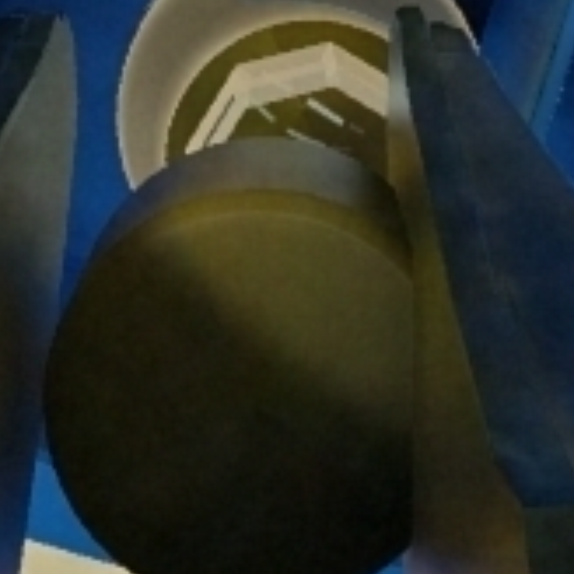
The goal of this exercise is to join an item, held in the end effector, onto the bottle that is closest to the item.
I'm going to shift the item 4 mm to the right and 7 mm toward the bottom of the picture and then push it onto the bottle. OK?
Not yet. That move goes the wrong way. Move the item 4 mm to the right and 7 mm toward the top of the picture. Then push it straight on.
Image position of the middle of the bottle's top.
(315, 203)
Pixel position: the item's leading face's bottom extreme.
(264, 507)
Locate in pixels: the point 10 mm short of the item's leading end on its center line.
(261, 363)
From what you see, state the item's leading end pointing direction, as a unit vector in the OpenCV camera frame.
[-0.05, -0.03, 1.00]
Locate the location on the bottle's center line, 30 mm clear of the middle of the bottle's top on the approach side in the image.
(327, 303)
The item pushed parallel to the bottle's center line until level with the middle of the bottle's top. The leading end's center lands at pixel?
(264, 287)
